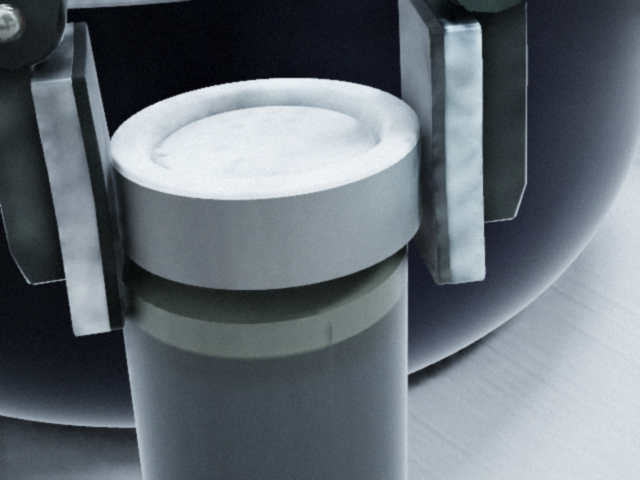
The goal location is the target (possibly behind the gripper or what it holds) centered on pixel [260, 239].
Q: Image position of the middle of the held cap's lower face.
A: x=271, y=218
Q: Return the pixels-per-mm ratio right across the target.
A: 7.3
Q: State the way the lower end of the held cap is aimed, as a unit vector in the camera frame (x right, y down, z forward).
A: [0.06, 0.90, 0.44]
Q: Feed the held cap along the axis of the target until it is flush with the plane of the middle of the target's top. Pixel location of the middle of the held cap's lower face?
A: x=273, y=247
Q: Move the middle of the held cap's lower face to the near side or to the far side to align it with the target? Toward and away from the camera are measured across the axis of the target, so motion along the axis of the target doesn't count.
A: far side
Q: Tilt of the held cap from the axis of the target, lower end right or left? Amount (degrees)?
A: right, 1°
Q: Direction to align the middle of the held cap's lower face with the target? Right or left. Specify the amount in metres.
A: left, 0.0016 m
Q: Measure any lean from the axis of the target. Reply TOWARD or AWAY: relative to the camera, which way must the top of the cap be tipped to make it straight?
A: TOWARD
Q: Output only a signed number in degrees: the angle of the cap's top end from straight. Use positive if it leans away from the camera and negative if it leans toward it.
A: 5
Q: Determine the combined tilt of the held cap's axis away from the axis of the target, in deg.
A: 5°
